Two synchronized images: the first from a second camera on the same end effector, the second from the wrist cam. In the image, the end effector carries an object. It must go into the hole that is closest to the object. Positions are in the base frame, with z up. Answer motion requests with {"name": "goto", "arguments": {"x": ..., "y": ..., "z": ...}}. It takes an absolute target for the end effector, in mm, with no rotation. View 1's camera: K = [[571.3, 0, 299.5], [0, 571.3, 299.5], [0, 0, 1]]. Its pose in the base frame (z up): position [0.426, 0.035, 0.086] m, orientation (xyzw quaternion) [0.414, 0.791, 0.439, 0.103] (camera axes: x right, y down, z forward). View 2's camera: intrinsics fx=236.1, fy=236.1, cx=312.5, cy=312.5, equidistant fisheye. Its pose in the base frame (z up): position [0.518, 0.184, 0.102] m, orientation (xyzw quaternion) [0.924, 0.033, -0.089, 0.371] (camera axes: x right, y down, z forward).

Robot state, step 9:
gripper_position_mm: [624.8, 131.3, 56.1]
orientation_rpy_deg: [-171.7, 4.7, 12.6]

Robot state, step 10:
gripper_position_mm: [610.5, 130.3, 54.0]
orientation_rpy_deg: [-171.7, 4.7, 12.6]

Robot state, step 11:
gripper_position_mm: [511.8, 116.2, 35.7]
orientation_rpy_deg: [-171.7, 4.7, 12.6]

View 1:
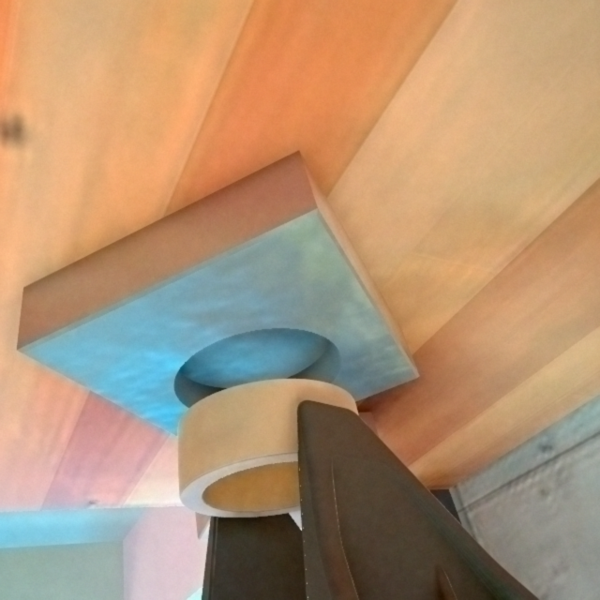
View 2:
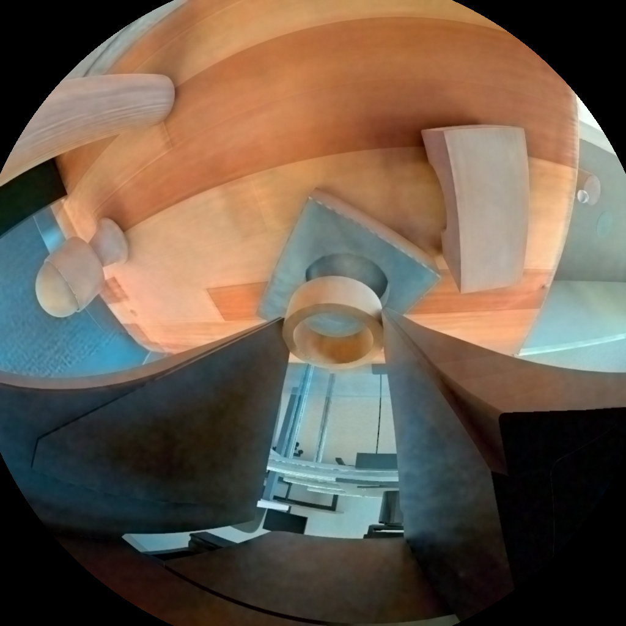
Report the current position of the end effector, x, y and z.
[511.8, 116.2, 35.7]
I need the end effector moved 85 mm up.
{"name": "goto", "arguments": {"x": 511.8, "y": 116.2, "z": 120.7}}
